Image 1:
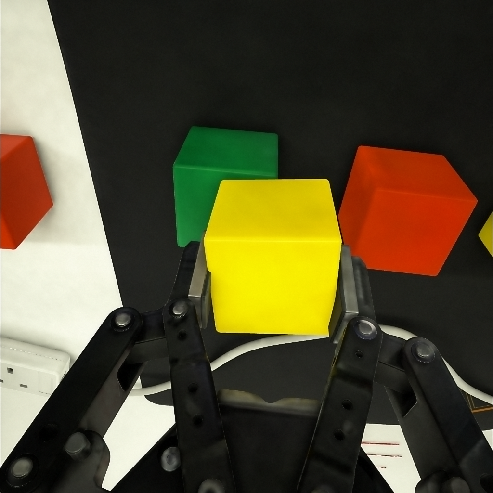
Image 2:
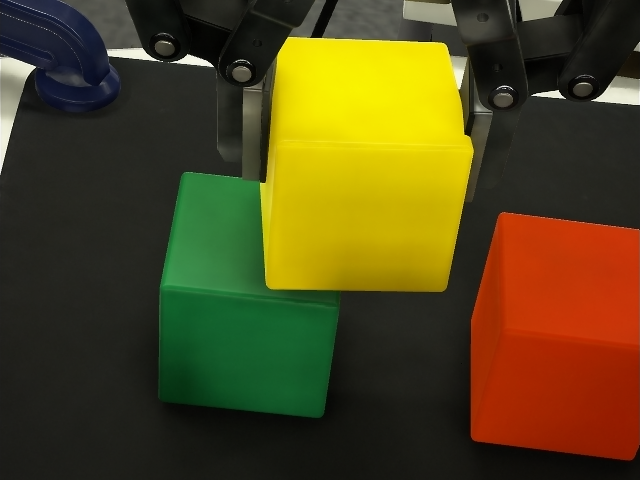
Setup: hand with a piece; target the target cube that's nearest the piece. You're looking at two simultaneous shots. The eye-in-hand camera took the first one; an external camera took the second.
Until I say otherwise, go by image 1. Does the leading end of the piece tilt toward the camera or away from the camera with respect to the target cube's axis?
away

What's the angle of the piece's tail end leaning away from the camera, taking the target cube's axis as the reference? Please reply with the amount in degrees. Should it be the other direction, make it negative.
-3.0

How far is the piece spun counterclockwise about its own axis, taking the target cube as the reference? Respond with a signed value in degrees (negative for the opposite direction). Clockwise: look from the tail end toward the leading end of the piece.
6.9

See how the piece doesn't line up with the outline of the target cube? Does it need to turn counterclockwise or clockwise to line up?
clockwise

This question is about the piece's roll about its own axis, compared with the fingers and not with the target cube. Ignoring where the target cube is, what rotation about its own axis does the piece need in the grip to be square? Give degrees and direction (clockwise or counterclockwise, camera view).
6.6° clockwise

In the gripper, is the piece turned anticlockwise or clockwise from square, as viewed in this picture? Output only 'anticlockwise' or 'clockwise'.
anticlockwise
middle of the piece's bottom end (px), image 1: (274, 223)
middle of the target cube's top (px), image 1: (223, 214)
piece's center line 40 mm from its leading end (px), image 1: (272, 275)
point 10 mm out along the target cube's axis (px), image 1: (221, 225)
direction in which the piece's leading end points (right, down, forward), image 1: [0.08, -0.58, 0.81]
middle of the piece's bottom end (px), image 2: (349, 233)
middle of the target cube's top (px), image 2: (257, 235)
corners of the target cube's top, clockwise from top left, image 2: (181, 168), (347, 186), (339, 307), (158, 288)
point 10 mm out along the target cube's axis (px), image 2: (259, 209)
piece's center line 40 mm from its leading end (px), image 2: (363, 119)
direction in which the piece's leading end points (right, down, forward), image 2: [-0.08, 0.75, 0.66]
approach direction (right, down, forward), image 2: [-0.09, 0.71, 0.69]
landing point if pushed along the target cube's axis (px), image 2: (347, 244)
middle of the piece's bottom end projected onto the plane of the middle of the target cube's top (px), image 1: (274, 218)

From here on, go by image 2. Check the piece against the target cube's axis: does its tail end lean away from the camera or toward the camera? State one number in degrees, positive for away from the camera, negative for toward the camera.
3.0

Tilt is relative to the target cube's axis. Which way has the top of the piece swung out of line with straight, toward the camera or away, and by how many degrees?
Away from the camera, 3.0°

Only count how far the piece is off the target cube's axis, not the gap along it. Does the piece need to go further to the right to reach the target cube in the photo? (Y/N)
N
